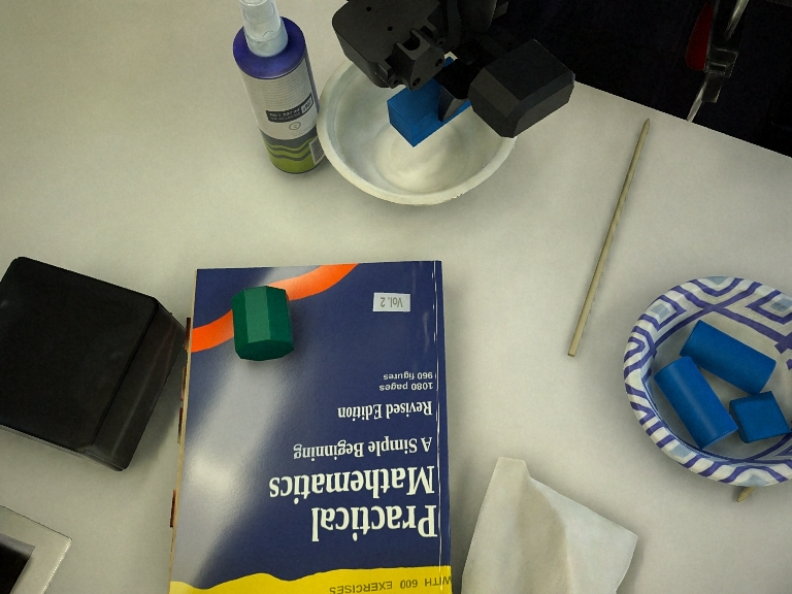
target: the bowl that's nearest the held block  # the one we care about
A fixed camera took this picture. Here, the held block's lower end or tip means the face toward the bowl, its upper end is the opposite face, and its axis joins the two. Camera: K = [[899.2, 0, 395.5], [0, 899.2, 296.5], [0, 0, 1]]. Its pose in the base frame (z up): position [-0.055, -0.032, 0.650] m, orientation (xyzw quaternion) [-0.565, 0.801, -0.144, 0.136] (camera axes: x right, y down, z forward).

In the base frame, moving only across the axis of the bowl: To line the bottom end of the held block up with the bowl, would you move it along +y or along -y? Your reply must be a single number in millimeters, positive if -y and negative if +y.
-10
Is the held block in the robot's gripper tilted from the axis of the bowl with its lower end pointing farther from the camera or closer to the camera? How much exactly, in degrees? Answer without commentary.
Farther, 0.6 deg
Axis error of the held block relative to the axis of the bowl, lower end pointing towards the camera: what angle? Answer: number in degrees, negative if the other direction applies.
-0.6
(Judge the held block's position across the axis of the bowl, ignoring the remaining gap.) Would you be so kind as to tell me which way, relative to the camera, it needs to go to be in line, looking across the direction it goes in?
Away from the camera
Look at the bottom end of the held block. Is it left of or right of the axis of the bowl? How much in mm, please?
Right, 11 mm
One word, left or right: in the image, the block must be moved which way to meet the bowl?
left
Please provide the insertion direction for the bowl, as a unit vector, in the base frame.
[0.00, 0.00, -1.00]
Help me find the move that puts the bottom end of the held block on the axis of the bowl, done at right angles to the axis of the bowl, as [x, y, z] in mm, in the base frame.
[5.0, 10.2, 0.0]
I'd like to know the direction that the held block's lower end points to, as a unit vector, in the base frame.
[0.01, -0.02, -1.00]
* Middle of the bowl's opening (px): (417, 114)
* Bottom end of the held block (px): (431, 113)
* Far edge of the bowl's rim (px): (414, 39)
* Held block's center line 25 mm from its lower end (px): (430, 94)
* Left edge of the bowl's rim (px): (326, 118)
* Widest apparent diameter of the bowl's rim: 182 px
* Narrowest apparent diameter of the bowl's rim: 153 px
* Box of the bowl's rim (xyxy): [327, 40, 508, 193]
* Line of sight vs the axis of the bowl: 34.2 deg
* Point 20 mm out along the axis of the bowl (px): (416, 98)
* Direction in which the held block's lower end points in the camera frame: [0.07, 0.37, 0.92]
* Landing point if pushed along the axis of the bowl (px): (432, 115)
